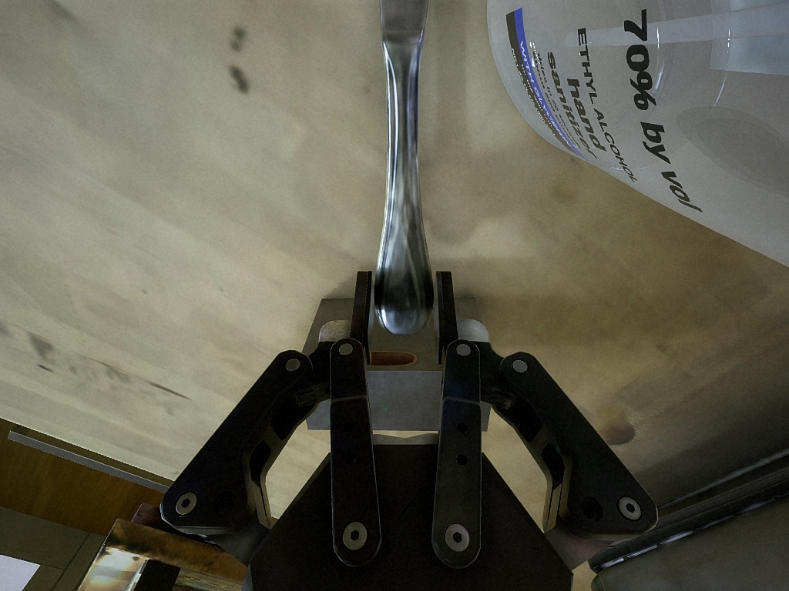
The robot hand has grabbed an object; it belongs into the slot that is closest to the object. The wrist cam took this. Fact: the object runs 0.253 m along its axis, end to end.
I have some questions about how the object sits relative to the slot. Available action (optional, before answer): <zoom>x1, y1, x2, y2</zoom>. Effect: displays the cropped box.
<zoom>310, 30, 670, 390</zoom>
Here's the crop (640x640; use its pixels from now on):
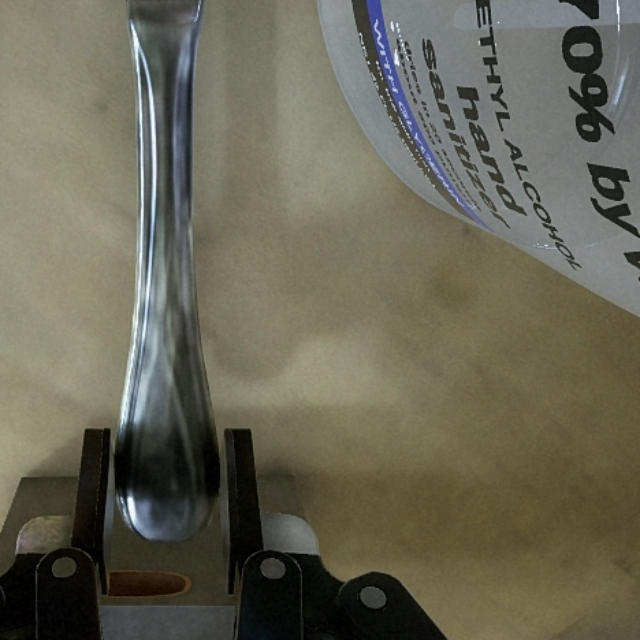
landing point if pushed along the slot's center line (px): [167, 579]

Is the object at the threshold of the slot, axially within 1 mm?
no

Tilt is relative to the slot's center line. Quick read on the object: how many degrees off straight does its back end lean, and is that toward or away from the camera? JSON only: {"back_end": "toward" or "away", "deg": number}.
{"back_end": "away", "deg": 7}

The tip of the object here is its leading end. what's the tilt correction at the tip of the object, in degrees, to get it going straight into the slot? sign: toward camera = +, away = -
-7°
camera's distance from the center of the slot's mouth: 19.0 cm
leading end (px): [166, 543]

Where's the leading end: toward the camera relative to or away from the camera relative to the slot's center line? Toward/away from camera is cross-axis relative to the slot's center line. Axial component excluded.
away
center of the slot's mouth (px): [130, 583]

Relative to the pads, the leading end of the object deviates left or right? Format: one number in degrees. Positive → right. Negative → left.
0

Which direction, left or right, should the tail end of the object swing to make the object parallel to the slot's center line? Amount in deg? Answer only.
left, 2 degrees

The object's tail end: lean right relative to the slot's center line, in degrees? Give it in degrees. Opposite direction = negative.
2
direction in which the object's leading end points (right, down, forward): [0.01, 0.91, 0.42]
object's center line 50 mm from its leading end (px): [166, 368]
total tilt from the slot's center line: 8 degrees
